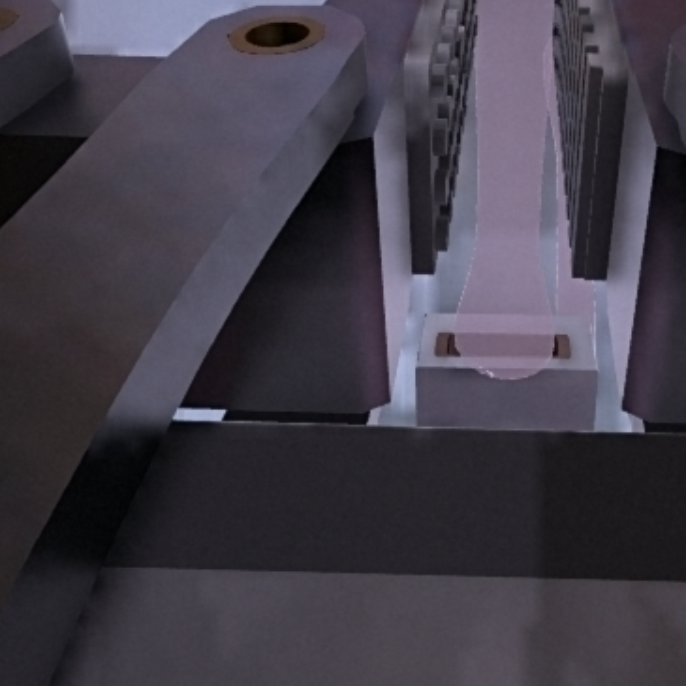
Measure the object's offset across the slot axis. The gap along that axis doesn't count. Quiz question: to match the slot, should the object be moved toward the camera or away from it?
Away from it
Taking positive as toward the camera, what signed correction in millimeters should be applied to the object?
-12.4 mm
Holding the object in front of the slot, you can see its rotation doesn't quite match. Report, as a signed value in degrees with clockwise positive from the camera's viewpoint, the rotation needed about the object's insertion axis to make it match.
-6 degrees
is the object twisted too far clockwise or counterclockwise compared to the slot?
clockwise
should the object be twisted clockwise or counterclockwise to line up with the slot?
counterclockwise
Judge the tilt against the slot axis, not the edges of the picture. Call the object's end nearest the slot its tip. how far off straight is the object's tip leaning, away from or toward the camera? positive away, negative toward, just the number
+18°
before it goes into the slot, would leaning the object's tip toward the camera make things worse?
no
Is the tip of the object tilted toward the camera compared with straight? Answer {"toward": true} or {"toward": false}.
{"toward": false}
